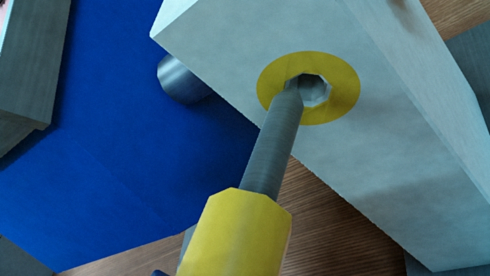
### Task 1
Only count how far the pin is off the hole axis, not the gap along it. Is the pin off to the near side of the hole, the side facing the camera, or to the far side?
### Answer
near
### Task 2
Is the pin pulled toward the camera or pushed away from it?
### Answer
pulled
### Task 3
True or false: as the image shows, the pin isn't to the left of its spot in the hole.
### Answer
False
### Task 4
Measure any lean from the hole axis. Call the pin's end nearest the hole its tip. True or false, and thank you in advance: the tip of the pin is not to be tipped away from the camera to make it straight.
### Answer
True
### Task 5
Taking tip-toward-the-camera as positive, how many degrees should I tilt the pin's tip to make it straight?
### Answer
3 degrees
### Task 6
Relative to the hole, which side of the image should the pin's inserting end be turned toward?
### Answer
Left
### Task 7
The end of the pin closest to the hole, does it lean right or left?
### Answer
It leans right.
